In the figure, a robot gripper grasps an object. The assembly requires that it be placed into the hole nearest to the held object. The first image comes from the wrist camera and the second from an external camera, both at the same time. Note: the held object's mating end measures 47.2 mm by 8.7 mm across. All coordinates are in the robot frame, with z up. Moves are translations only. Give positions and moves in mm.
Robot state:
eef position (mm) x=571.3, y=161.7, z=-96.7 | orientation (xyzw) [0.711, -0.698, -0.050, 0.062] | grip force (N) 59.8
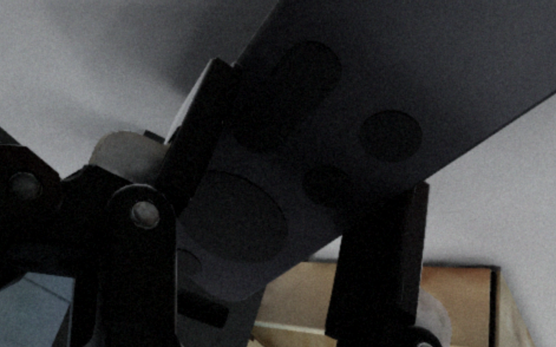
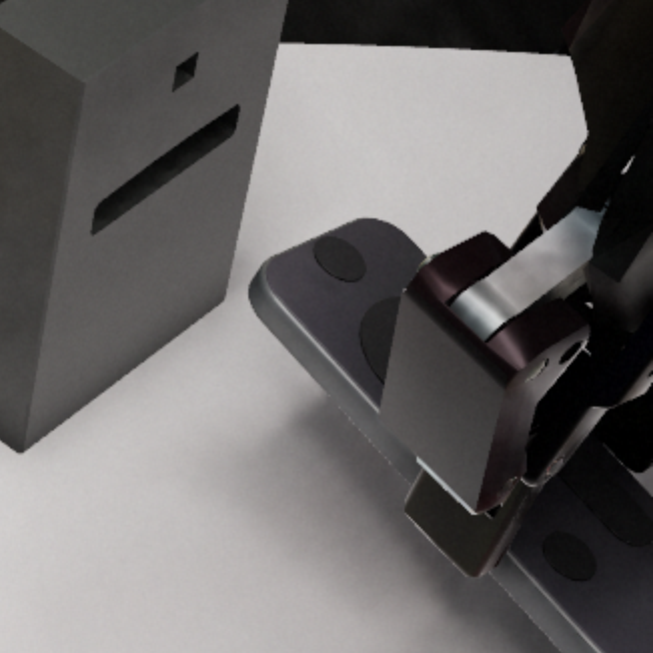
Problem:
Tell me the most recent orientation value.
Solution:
[0.711, -0.698, -0.050, 0.062]
